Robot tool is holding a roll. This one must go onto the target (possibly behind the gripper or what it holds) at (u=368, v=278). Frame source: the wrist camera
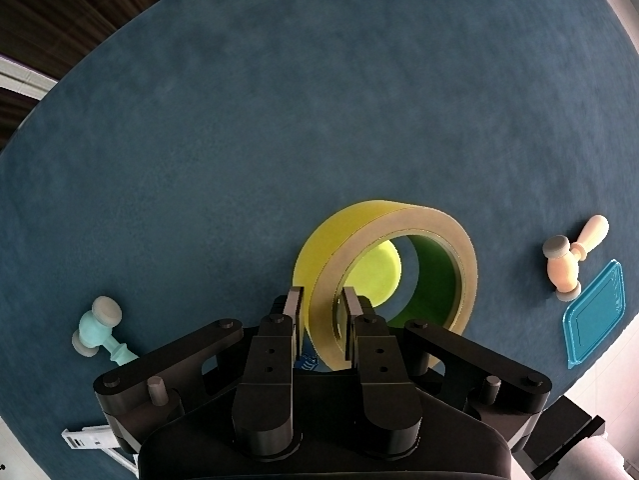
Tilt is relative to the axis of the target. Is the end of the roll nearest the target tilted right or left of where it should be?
left
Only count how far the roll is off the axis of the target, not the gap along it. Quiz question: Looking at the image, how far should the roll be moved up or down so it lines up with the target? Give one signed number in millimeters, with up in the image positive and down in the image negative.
-3.2 mm
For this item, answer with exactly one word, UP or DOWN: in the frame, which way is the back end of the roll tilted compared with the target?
DOWN
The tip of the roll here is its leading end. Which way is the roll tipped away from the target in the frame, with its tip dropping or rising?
rising
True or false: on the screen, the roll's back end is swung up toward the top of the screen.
False
